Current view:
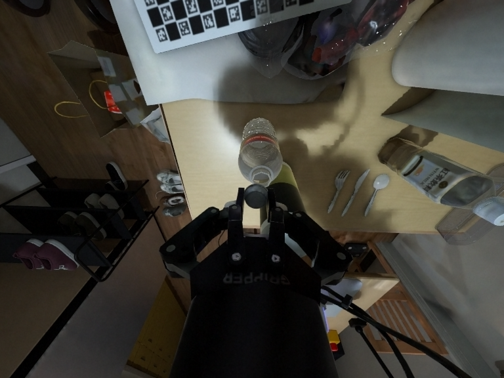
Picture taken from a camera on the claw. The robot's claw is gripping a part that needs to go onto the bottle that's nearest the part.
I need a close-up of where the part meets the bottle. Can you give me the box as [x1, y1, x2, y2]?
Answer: [200, 120, 300, 220]
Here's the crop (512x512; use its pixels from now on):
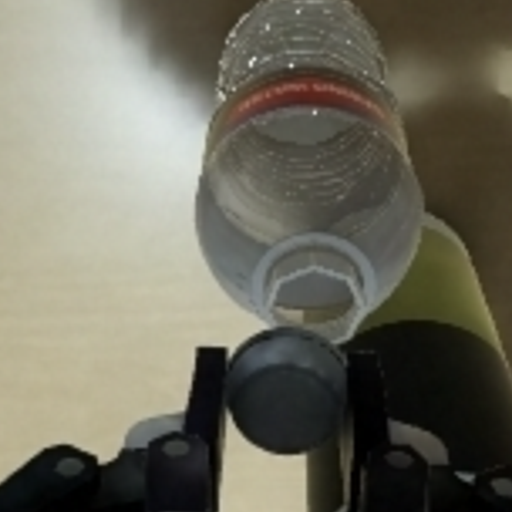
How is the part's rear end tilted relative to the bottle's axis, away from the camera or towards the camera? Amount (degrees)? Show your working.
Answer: If it were straight, the part would be seen about 37° from end-on
It's seen about 32° from end-on
Its rear end leans 37 - 32 = 5° towards the camera, so its leading end points away from the camera
=> Towards, 5 degrees
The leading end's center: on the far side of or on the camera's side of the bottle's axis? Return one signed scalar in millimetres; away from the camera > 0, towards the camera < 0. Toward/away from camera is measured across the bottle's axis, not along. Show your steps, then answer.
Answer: Leading end at (287, 382), bottle at (314, 310)
Gap along the axis ≈ 15.4 mm
Pushed straight on, it lands at (287, 345)
Its miss has a component of 34.3 px away from the camera
Scale that way ≈ 3.41 px/mm
Offset = 34.3 / 3.41 = 10.1 mm
=> 10.1
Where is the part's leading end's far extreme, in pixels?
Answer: (289, 435)
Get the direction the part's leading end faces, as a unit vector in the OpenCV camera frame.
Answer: [0.03, -0.51, 0.86]
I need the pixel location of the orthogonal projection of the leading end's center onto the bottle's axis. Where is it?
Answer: (315, 346)
